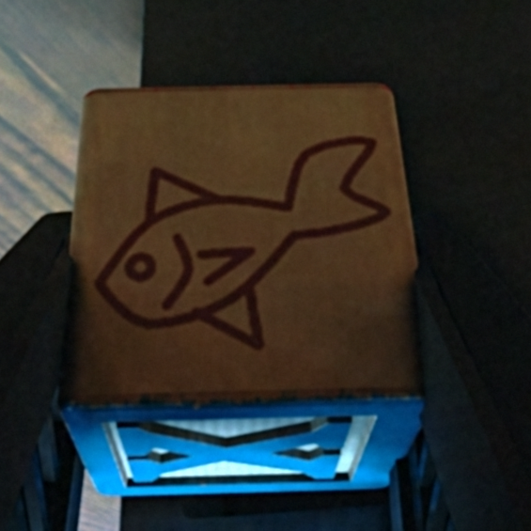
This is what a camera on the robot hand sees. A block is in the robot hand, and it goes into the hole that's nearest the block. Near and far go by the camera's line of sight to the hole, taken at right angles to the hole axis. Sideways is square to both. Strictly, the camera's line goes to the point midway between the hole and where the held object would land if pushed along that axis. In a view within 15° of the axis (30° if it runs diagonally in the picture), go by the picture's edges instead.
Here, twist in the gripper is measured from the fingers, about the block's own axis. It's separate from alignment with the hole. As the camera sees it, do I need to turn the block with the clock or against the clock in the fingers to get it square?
with
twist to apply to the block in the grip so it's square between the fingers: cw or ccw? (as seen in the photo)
cw
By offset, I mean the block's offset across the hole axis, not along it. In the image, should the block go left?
No
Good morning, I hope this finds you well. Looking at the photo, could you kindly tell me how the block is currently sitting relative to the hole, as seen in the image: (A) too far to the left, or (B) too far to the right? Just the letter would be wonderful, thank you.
A
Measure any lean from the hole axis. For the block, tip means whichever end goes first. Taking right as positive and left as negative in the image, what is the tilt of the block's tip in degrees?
-12°
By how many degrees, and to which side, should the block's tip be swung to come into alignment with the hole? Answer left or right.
12 degrees, right
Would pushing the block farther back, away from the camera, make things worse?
Yes
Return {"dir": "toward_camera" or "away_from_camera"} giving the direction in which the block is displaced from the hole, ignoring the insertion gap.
{"dir": "away_from_camera"}
